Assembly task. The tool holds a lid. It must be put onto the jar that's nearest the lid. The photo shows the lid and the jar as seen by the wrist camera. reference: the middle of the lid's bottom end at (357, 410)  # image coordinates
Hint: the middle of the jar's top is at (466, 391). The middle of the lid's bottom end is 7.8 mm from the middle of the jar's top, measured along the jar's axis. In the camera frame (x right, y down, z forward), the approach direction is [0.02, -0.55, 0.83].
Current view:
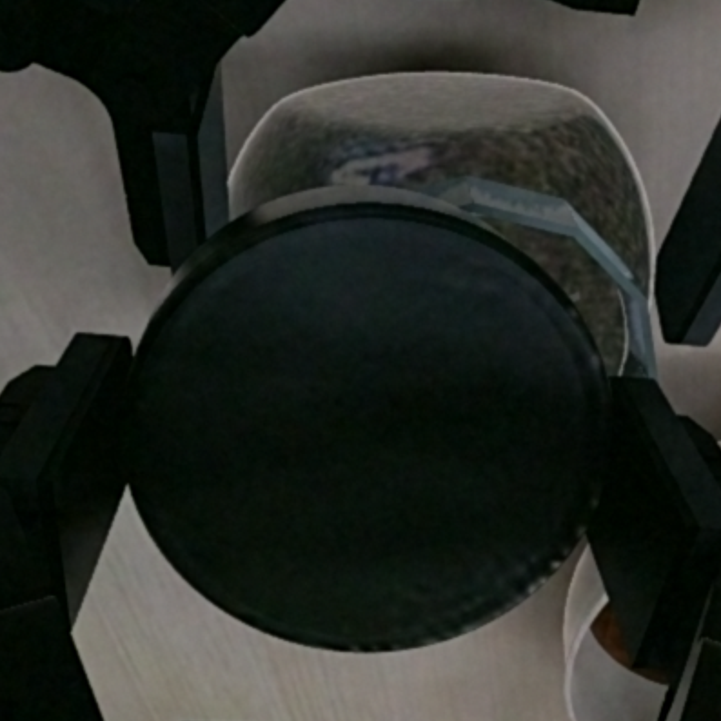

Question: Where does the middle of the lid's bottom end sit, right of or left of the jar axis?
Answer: Left
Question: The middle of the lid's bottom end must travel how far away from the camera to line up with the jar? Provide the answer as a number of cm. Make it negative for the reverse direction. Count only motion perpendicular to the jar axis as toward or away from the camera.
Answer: 0.2
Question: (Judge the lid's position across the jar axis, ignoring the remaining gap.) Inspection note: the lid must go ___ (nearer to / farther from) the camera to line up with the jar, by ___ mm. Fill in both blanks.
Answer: Farther from, 2 mm
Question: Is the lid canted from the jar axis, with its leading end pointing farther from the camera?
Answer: Yes
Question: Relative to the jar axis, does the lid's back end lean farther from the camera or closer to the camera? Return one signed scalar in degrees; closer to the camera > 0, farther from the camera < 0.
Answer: 9
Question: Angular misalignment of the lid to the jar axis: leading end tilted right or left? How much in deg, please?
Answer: Left, 3°
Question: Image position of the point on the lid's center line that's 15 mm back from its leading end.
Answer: (358, 451)
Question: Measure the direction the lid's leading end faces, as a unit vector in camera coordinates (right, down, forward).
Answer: [-0.01, -0.42, 0.91]
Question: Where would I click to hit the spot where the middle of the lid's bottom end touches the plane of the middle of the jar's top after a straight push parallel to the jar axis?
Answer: (358, 384)
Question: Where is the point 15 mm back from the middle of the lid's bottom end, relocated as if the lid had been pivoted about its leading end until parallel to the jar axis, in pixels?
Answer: (354, 466)
